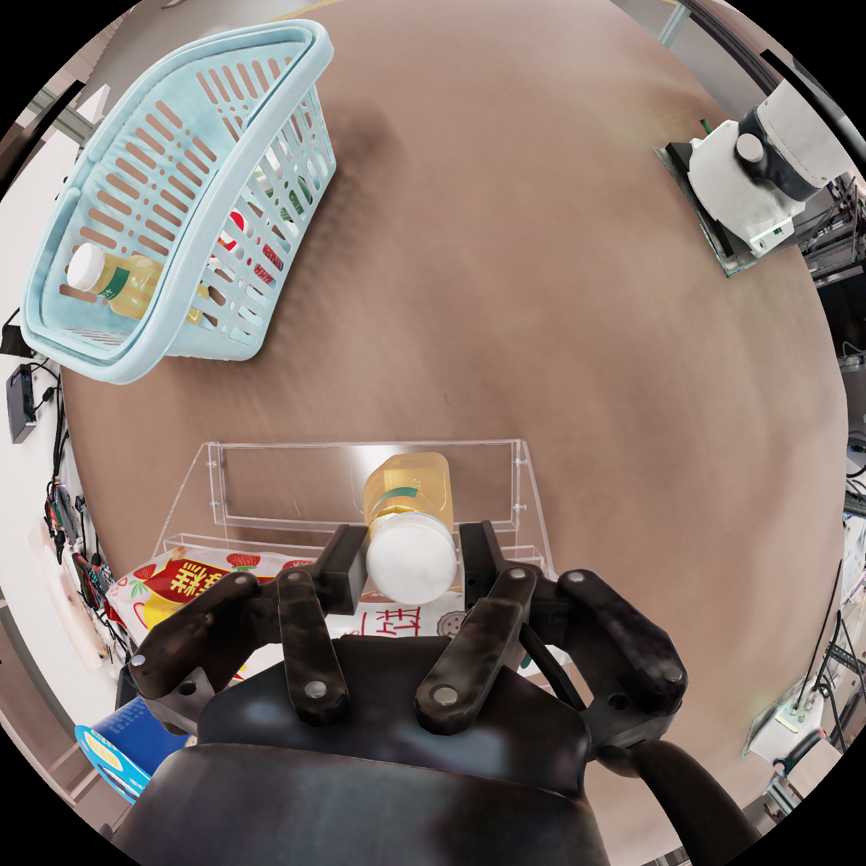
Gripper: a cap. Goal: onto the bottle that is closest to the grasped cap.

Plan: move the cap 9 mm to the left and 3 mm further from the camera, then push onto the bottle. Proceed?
Yes. It's already straight, so go ahead.

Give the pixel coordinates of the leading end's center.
[413, 551]

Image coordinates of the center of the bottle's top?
[396, 545]

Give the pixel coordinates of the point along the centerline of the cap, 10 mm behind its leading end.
[412, 560]

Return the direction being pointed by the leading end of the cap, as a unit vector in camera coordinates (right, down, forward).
[0.02, -0.05, 1.00]

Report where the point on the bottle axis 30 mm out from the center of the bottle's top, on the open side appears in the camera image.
[387, 570]

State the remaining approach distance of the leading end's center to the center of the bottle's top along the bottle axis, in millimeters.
8 mm

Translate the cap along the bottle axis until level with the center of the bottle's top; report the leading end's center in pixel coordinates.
[414, 545]
